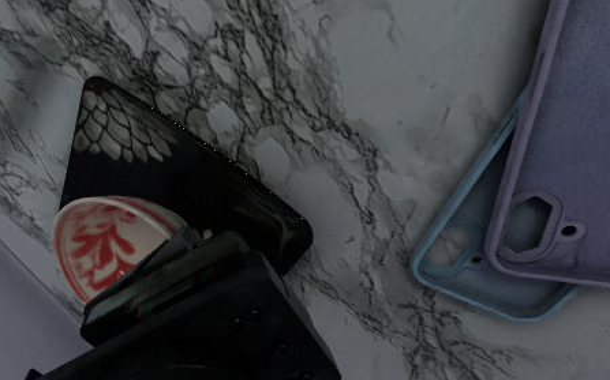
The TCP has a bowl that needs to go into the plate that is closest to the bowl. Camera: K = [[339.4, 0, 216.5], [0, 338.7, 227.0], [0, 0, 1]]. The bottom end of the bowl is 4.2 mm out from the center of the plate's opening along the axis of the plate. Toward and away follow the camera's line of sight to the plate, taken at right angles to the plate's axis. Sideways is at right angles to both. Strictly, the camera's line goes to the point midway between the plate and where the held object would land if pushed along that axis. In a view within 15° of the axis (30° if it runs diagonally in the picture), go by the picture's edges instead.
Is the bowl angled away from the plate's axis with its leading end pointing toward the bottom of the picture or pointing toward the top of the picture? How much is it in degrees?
2.2° up
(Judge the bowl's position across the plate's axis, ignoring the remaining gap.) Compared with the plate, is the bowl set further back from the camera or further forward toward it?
Further forward
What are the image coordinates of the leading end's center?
[166, 235]
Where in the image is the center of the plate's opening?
[156, 241]
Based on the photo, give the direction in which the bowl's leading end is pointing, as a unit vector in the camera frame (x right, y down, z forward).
[0.39, -0.50, 0.78]
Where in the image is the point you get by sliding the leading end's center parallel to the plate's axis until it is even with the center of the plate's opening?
[169, 232]
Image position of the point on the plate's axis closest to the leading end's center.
[153, 243]
